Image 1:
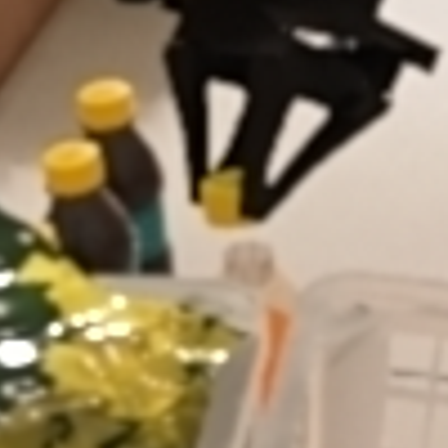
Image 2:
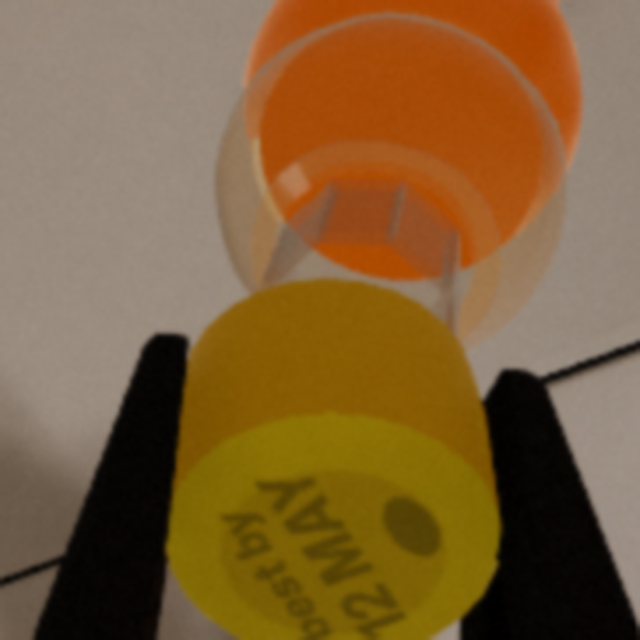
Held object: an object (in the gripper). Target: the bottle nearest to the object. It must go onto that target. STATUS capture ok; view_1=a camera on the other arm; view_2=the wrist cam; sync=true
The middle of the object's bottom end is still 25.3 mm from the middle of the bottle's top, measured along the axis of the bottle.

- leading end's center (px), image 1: [237, 217]
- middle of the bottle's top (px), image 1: [248, 253]
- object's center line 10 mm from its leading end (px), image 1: [236, 198]
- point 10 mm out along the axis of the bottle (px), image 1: [247, 237]
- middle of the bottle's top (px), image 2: [357, 320]
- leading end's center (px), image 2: [327, 399]
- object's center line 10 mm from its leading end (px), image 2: [329, 476]
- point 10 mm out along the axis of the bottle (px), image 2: [346, 366]
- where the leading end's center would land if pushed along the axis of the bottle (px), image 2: [358, 276]
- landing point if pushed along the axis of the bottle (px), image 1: [240, 259]
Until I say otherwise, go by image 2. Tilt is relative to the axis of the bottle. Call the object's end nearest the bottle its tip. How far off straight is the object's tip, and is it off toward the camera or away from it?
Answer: 6°, toward the camera
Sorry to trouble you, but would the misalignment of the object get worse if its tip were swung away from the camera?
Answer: No
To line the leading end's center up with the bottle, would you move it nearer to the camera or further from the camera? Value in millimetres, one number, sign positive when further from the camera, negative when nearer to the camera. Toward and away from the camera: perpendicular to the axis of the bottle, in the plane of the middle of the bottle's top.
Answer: 5
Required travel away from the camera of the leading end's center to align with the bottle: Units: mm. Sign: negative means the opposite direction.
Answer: 5
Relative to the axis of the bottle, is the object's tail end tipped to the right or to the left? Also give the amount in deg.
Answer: 11° right
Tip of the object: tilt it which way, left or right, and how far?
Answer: 11° to the right
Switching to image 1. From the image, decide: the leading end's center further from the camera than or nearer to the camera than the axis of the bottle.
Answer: nearer
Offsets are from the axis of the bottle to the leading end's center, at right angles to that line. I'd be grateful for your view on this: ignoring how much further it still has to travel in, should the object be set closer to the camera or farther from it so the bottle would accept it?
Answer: farther
